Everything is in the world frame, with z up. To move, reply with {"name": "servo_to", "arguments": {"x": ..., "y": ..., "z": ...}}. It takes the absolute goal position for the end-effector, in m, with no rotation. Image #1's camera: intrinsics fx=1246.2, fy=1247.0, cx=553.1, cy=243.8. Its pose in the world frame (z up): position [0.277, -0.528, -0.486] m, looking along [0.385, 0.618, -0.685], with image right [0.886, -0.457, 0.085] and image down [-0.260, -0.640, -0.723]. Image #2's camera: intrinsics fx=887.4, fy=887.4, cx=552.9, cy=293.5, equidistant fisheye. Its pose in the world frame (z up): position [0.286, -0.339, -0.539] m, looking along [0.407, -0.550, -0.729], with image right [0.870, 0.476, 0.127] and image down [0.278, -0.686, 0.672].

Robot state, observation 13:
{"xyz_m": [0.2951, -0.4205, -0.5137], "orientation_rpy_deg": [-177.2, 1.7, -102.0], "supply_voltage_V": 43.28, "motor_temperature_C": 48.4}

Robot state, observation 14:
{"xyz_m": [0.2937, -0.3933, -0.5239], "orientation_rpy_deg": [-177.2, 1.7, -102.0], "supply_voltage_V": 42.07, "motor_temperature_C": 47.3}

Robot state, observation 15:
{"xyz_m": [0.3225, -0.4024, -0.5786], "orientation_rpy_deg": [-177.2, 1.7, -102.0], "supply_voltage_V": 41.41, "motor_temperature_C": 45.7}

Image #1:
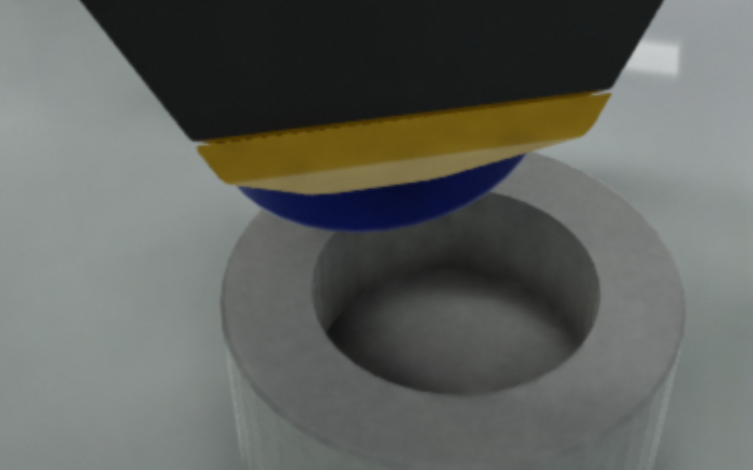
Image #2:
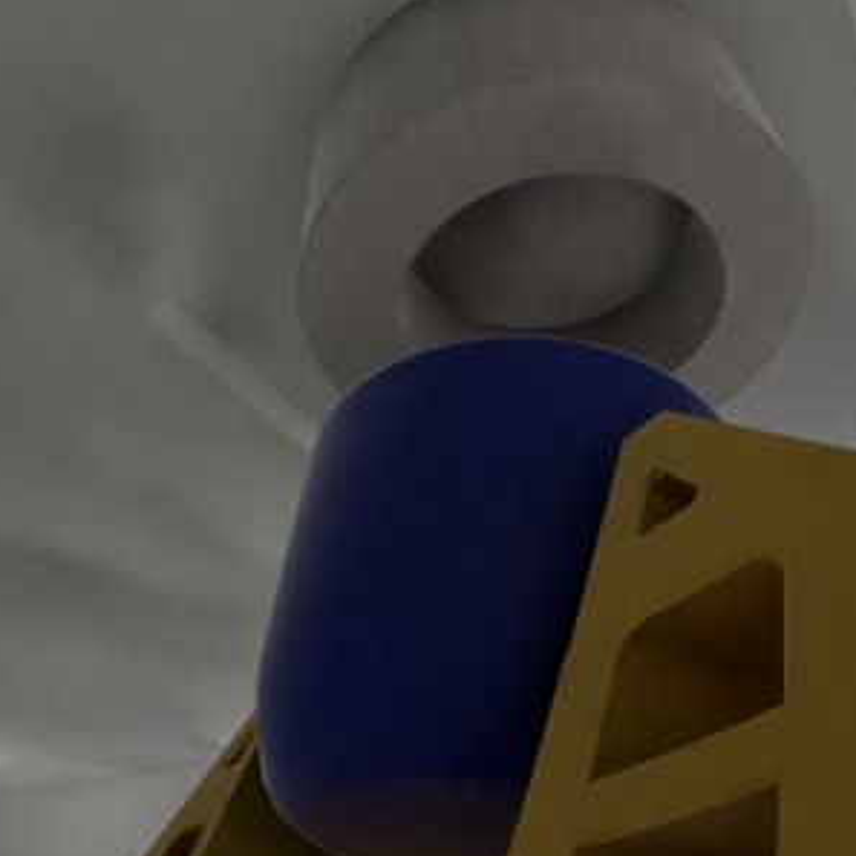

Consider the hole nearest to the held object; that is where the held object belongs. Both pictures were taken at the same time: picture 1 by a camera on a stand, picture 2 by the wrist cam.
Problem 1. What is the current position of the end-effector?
[0.3225, -0.4024, -0.5786]
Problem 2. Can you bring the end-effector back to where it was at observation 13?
{"name": "servo_to", "arguments": {"x": 0.2951, "y": -0.4205, "z": -0.5137}}
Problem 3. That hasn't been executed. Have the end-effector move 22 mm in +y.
{"name": "servo_to", "arguments": {"x": 0.3225, "y": -0.3804, "z": -0.5786}}
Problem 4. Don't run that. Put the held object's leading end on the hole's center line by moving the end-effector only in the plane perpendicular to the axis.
{"name": "servo_to", "arguments": {"x": 0.3336, "y": -0.4046, "z": -0.5786}}
